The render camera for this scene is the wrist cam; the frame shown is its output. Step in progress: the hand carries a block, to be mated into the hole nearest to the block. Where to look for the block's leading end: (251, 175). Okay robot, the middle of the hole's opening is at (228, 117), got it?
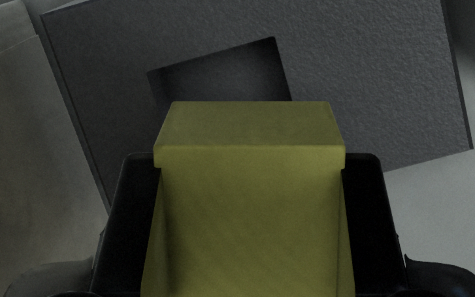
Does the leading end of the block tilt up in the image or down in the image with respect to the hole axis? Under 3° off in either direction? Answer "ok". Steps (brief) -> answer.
Leading end at (251, 175)
20 mm back along its center line: (250, 212)
If it were straight, that would be at (248, 210)
The difference has a component of 2.6 px down in the image
At about 5.43 px/mm, that's 2.6 / 5.43 = 0.5 mm
Its rear end leans asin(0.5 / 20) = 1° that way, so its leading end points up in the image
Answer: ok
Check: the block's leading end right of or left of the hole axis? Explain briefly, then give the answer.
Leading end at (251, 175), hole at (228, 117)
Gap along the axis ≈ 38.2 mm
Pushed straight in, it lands at (254, 127)
Its miss has a component of 25.8 px right
Scale that way ≈ 4.16 px/mm
Offset = 25.8 / 4.16 = 6.2 mm
Answer: right
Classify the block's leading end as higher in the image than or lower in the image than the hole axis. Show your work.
Leading end at (251, 175), hole at (228, 117)
Gap along the axis ≈ 38.2 mm
Pushed straight in, it lands at (254, 127)
Its miss has a component of 10.3 px down in the image
Scale that way ≈ 4.07 px/mm
Offset = 10.3 / 4.07 = 2.5 mm
Answer: lower
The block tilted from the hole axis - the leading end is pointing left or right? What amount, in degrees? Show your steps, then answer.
Leading end at (251, 175)
20 mm back along its center line: (250, 212)
If it were straight, that would be at (248, 210)
The difference has a component of 1.4 px right
At about 5.79 px/mm, that's 1.4 / 5.79 = 0.2 mm
Its rear end leans asin(0.2 / 20) = 1° that way, so its leading end points left
Answer: 1° left
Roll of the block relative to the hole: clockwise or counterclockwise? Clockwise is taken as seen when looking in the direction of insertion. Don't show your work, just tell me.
clockwise
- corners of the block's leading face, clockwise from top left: (171, 100), (329, 100), (325, 244), (177, 245)
